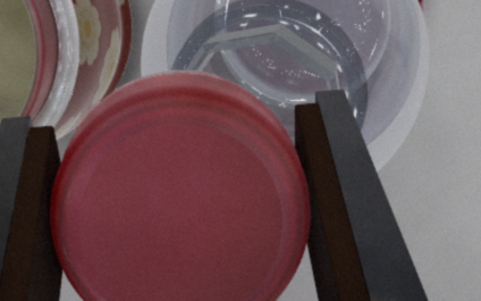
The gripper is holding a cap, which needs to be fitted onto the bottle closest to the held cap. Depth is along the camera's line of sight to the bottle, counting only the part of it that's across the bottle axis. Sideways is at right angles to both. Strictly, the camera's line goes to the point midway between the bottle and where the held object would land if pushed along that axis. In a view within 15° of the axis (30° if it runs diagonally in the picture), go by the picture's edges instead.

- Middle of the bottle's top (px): [253, 124]
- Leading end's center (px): [181, 183]
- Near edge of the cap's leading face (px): [237, 83]
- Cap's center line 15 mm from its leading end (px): [180, 216]
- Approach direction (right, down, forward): [0.14, -0.09, 0.99]
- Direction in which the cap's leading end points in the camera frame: [-0.04, -0.09, 1.00]
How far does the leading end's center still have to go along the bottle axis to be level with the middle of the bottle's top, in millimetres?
Can't tell exactly when looking along the axis: probably 0 to 11 mm. A side view would settle it.
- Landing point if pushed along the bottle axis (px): [188, 172]
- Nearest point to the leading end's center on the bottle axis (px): [249, 133]
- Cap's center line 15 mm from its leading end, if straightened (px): [159, 216]
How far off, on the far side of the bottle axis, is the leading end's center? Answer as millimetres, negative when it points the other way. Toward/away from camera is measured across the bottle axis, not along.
11
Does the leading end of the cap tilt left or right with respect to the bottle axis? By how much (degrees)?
Left, 8 degrees
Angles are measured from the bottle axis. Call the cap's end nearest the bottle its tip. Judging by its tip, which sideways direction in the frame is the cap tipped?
Left
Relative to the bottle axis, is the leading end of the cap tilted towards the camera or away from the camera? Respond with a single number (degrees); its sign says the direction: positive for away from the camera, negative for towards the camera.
5
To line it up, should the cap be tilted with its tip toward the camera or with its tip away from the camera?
Tilt it 5° with its tip toward the camera.
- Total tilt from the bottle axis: 10 degrees
